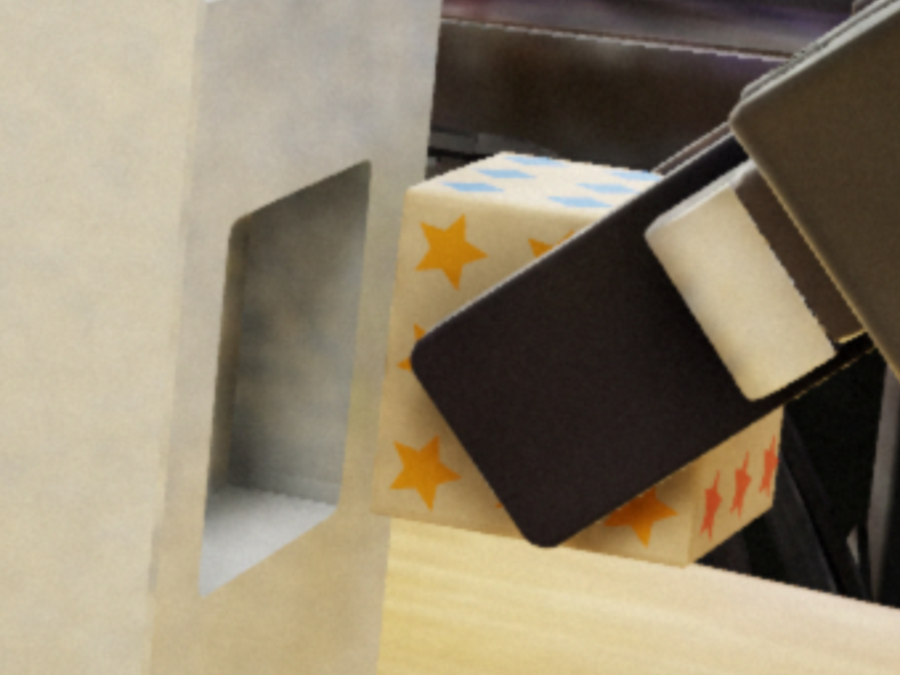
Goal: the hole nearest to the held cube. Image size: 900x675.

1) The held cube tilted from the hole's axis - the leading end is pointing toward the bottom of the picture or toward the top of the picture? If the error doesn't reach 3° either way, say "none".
none
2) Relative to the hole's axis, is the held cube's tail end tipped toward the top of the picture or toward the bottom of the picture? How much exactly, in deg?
Up, 1°
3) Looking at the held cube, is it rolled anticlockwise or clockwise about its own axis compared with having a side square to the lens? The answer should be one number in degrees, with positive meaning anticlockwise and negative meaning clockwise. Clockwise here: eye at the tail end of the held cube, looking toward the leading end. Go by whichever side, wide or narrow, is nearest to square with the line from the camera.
11
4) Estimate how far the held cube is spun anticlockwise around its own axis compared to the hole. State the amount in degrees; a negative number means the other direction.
-3
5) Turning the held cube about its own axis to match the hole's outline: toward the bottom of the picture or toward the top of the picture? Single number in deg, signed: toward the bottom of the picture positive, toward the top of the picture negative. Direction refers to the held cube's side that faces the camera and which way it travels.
3
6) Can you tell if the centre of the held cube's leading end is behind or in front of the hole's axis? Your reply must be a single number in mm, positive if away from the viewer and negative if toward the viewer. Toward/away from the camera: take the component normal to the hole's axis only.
18.5
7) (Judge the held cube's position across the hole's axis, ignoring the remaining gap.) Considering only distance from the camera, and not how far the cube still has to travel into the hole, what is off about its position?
It is too far from the camera
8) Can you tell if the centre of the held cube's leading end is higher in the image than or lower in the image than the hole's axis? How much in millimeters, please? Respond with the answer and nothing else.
Higher, 6.3 mm
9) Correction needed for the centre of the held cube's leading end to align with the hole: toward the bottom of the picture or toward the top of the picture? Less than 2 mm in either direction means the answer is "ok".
Down
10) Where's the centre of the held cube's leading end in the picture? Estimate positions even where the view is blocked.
(431, 326)
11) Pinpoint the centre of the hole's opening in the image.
(287, 372)
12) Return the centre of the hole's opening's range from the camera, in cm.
40.4 cm
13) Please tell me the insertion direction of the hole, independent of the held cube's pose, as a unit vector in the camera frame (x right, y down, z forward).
[-0.95, -0.15, 0.28]
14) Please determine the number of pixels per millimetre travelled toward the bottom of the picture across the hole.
11.4
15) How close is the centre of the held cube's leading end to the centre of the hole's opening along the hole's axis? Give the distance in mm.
6.3 mm
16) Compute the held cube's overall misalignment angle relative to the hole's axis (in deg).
1°
